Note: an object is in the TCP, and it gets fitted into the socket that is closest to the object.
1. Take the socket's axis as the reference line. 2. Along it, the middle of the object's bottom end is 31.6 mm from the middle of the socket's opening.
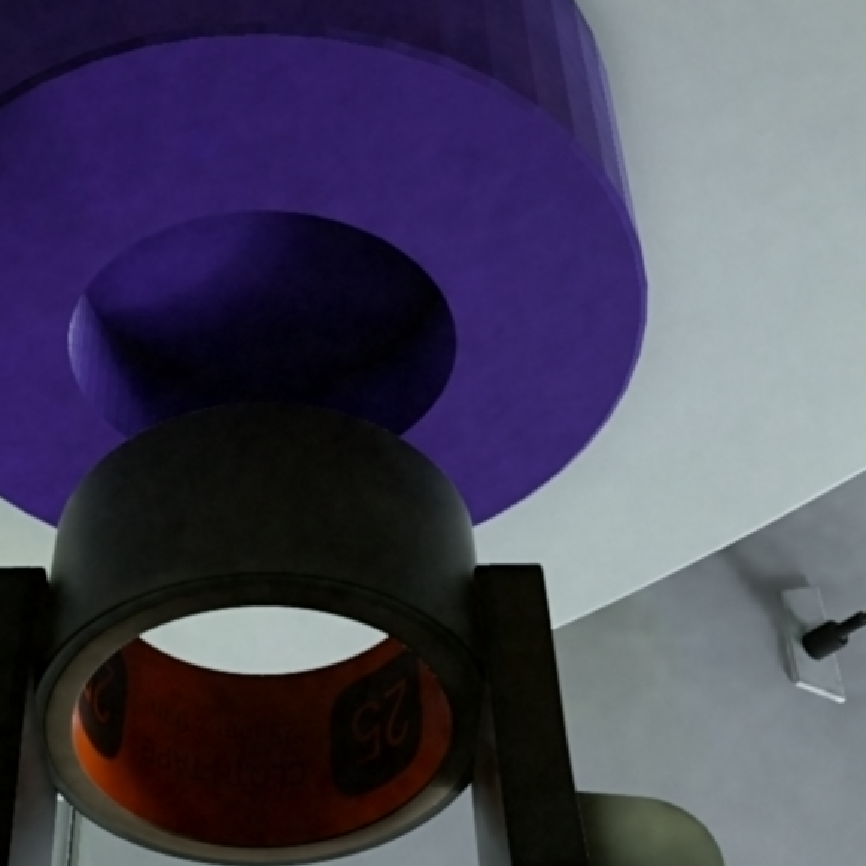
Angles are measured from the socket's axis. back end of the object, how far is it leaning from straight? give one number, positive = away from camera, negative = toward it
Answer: -10°
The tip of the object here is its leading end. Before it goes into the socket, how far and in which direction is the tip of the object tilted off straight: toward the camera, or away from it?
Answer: 10° away from the camera
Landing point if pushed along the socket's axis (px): [265, 355]
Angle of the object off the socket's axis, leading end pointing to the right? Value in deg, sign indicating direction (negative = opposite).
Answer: 0
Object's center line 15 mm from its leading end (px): [265, 661]
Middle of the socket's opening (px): [262, 356]
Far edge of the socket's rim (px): [262, 477]
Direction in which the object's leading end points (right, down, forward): [0.00, -0.70, 0.71]
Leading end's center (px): [264, 562]
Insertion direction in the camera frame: [0.00, -0.82, 0.58]
